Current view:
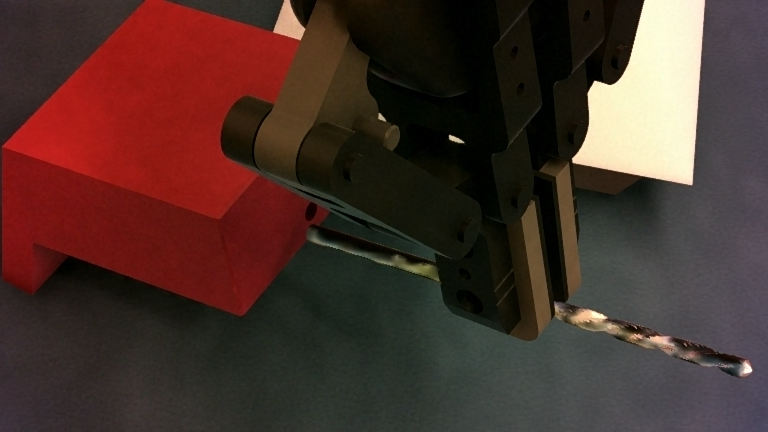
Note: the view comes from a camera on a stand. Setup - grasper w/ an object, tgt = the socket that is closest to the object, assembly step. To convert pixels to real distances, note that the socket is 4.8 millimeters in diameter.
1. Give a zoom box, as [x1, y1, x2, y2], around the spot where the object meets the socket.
[240, 120, 440, 320]
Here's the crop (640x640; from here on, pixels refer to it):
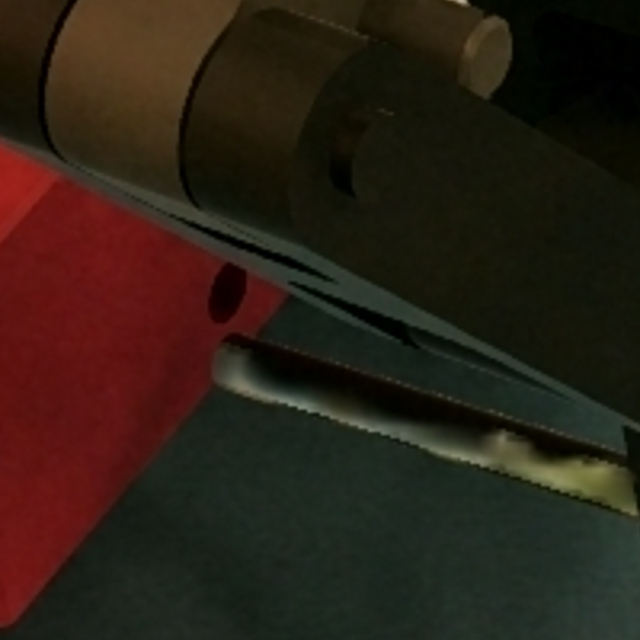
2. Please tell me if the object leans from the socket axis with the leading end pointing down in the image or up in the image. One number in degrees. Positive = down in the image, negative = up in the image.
1
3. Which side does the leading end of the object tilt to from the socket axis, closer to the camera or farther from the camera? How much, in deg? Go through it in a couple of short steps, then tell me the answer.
If it were straight, the object would be seen about 61° from end-on
It's seen about 56° from end-on
Its tail end leans 61 - 56 = 5° closer to the camera, so its leading end points farther from the camera
Answer: 5 deg farther
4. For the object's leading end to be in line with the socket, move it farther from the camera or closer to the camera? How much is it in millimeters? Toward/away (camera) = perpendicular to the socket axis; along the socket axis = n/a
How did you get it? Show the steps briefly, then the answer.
Leading end at [230, 360], socket at [227, 291]
Gap along the axis ≈ 3.8 mm
Pushed straight in, it lands at [185, 345]
Its miss has a component of 24.0 px closer to the camera
Scale that way ≈ 6.98 px/mm
Offset = 24.0 / 6.98 = 3.4 mm
Answer: 3.4 mm farther
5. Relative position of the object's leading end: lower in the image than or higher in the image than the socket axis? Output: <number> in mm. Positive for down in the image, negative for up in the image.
4.5
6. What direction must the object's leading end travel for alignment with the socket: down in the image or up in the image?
Up
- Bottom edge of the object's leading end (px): [221, 388]
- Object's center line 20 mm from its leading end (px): [460, 433]
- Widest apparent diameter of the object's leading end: 59 px
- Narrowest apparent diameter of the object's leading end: 33 px
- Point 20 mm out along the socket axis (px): [468, 370]
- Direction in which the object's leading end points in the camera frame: [-0.80, -0.25, 0.54]
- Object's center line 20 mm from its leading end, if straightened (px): [472, 440]
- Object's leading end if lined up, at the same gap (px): [272, 306]
